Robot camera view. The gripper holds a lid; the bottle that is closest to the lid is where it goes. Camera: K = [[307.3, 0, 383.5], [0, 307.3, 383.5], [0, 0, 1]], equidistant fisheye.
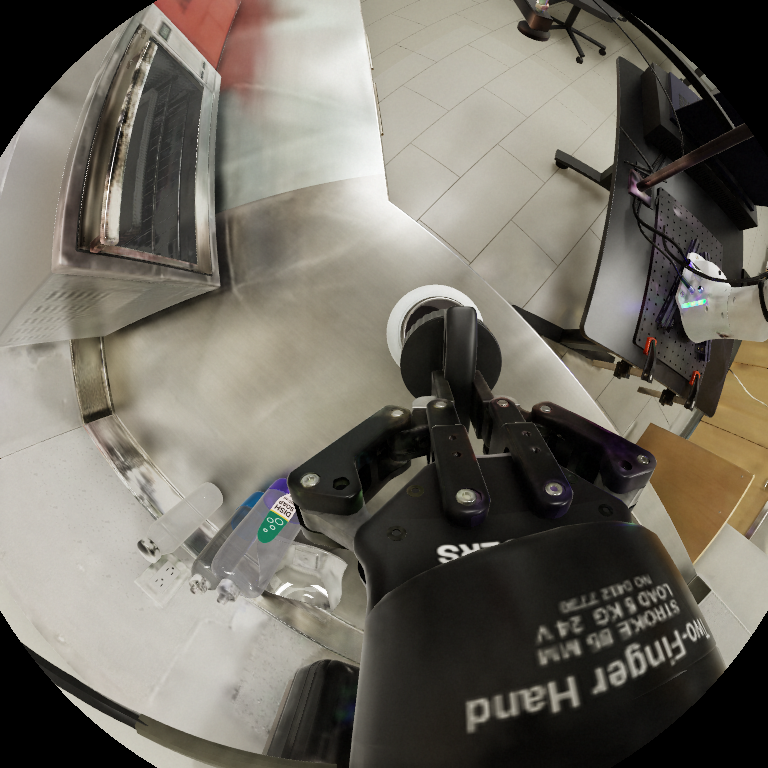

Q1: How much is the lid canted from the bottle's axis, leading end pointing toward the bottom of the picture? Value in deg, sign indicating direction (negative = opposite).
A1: -15.5

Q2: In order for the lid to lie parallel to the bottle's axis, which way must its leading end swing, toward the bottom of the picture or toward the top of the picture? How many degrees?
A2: Down, 15.5°

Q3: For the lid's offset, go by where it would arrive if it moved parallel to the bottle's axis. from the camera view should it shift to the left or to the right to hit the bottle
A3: to the left

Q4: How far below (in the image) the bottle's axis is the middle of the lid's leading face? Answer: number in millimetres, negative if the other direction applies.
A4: 14
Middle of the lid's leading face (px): (449, 355)
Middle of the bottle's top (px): (440, 334)
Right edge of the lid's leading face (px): (495, 357)
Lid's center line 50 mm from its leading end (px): (456, 386)
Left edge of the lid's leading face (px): (401, 354)
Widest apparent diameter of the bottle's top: 75 px
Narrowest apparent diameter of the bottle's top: 74 px
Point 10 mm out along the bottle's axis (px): (441, 334)
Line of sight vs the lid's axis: 20.8°
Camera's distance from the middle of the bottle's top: 24.2 cm
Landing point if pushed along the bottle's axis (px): (445, 353)
